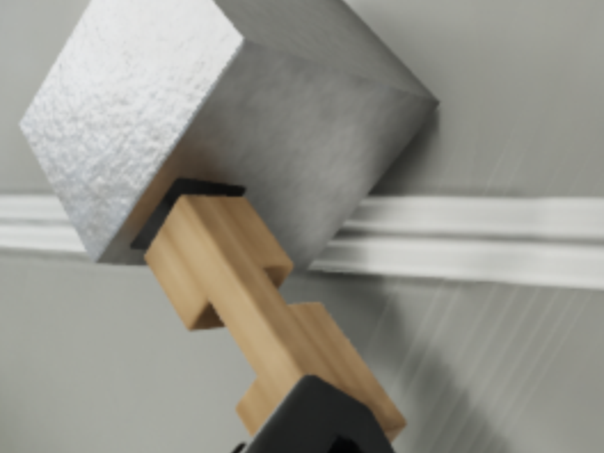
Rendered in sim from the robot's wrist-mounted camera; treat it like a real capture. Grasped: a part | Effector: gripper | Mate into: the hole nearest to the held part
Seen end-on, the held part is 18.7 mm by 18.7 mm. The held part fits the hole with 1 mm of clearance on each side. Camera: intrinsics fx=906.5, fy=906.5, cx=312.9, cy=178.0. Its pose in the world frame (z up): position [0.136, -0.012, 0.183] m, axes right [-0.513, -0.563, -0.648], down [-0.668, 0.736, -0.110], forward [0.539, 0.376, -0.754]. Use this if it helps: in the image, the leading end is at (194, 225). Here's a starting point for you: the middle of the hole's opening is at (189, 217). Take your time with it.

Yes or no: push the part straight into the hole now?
No. Roll the part 5° clockwise, as seen from its back end. Then guide it straight in.
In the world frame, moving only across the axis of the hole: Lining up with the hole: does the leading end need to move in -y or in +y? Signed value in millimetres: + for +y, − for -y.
-0.3
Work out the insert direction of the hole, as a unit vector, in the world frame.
[1.00, 0.00, 0.00]
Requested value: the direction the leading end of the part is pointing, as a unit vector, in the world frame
[1.00, 0.01, 0.01]
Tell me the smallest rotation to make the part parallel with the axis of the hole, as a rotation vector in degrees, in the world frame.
[0, 1, 0]
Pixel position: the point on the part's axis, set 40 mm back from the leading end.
(288, 369)
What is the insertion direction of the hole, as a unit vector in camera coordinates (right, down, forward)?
[-0.51, -0.67, 0.54]
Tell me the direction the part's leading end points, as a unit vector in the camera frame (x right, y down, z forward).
[-0.52, -0.66, 0.53]
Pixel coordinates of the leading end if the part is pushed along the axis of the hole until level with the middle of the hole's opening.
(190, 218)
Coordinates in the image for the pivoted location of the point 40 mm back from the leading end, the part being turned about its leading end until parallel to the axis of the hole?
(286, 370)
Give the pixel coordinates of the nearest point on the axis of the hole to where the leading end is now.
(193, 224)
